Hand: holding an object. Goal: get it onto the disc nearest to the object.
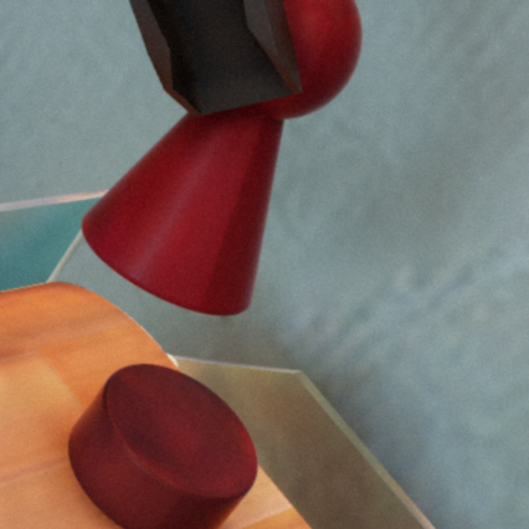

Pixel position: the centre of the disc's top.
(183, 429)
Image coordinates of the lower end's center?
(165, 265)
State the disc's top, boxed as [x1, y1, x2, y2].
[105, 361, 259, 499]
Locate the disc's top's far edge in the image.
(212, 388)
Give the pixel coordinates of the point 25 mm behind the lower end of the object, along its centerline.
(218, 163)
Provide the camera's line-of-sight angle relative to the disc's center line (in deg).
55
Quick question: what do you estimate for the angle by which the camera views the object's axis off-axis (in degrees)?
69
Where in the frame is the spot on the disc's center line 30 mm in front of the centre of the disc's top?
(256, 339)
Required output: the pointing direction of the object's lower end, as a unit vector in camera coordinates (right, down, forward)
[-0.48, 0.81, 0.35]
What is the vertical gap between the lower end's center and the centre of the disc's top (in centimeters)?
3.5
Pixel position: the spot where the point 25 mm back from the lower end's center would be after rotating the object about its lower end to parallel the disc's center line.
(228, 180)
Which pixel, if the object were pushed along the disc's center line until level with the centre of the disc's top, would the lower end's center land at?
(84, 374)
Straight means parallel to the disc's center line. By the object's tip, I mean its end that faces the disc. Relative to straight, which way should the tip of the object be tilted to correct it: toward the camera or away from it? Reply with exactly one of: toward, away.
away
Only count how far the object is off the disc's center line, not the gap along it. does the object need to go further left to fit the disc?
no
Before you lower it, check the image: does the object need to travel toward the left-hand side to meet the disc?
No
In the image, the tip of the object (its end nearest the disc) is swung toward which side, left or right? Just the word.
right
